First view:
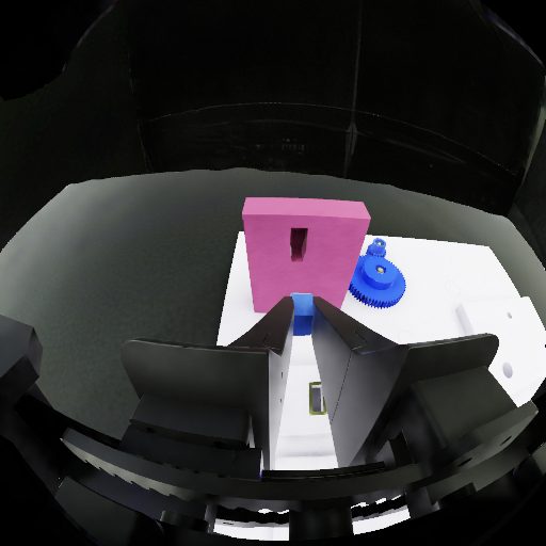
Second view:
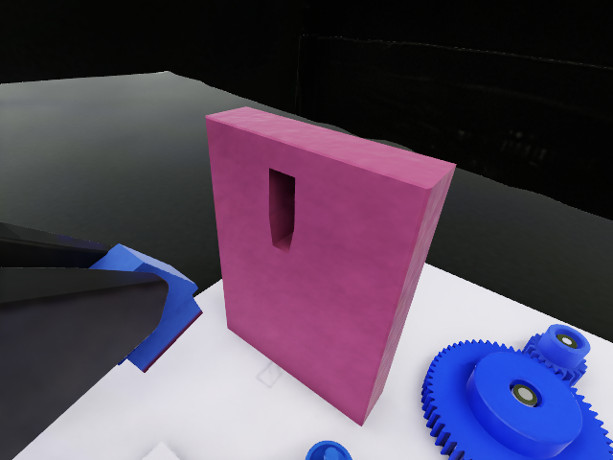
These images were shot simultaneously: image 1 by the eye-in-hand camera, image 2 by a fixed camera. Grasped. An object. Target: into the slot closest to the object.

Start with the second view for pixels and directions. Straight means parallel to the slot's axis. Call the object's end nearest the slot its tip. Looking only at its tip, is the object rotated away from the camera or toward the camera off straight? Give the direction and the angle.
Toward the camera, 11°

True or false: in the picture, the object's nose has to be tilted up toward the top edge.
False

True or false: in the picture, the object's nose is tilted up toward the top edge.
True

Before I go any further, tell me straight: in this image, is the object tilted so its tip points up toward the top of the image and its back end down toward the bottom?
Yes
